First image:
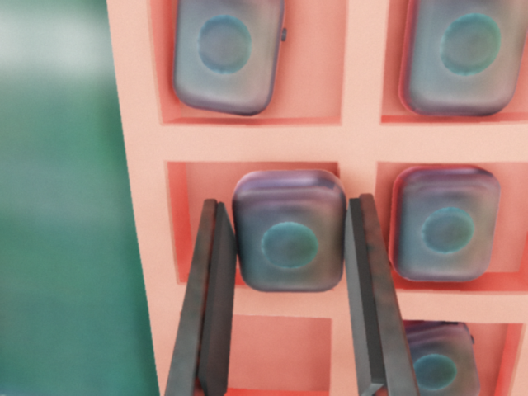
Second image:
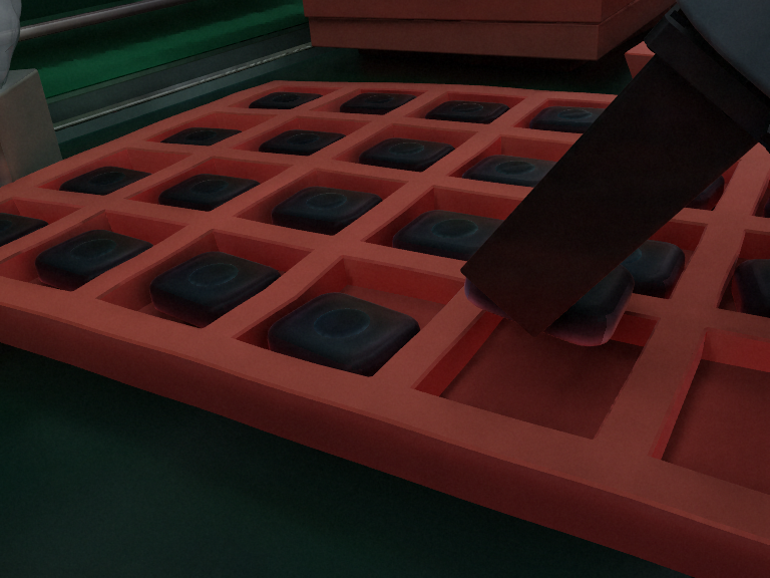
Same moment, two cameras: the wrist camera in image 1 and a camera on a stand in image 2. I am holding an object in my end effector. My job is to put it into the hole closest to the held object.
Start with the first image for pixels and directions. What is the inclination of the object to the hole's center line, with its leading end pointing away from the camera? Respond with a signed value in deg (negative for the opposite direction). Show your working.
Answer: Leading end at (290, 226)
10 mm back along its center line: (289, 242)
If it were straight, that would be at (289, 237)
The difference has a component of 5.2 px away from the camera
At about 2.62 px/mm, that's 5.2 / 2.62 = 2.0 mm
Its back end leans asin(2.0 / 10) = 12° that way, so its leading end points toward the camera
Answer: -12
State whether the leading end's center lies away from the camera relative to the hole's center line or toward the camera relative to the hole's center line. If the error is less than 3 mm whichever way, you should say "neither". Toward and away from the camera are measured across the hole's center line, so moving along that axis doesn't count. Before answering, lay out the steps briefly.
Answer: The first image: leading end at (290, 226), hole at (253, 227)
The second image: leading end at (545, 298), hole at (542, 351)
Let g be the gap along the axis, d the offset away from the first image's camera, and s the offset to the right in the first image
s ≈ 14.2 mm
In the first image it looks -4.4 mm out along the axis: 0.39 g + 0.92 d - 0.11 s = -4.4
In the second image it looks 17.2 mm out along the axis: 0.83 g - 0.28 d + 0.48 s = 17.2
Solving: g = 10.0 mm, d = -7.3 mm
Answer: toward
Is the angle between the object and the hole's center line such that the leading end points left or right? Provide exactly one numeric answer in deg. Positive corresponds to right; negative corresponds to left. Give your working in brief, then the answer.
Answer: Leading end at (290, 226)
10 mm back along its center line: (289, 242)
If it were straight, that would be at (289, 237)
The difference has a component of 1.0 px right
At about 2.85 px/mm, that's 1.0 / 2.85 = 0.4 mm
Its back end leans asin(0.4 / 10) = 2° that way, so its leading end points left
Answer: -2
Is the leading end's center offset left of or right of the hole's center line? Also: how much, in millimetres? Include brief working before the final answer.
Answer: Leading end at (290, 226), hole at (253, 227)
Gap along the axis ≈ 10.1 mm
Pushed straight in, it lands at (290, 217)
Its miss has a component of 34.9 px right
Scale that way ≈ 2.46 px/mm
Offset = 34.9 / 2.46 = 14.2 mm
Answer: 14.2 mm right
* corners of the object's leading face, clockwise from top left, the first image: (232, 169), (344, 166), (340, 276), (244, 276)
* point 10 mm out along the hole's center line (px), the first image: (250, 237)
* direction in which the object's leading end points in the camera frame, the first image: [0.08, -0.48, 0.87]
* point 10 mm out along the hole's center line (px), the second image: (542, 324)
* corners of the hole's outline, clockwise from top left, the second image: (504, 287), (660, 317), (594, 440), (413, 389)
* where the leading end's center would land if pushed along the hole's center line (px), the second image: (545, 325)
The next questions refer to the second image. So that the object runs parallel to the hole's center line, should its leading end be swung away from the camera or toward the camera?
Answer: toward
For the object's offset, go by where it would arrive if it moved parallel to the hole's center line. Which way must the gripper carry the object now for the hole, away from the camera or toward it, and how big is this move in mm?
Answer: Toward the camera, 15.9 mm.
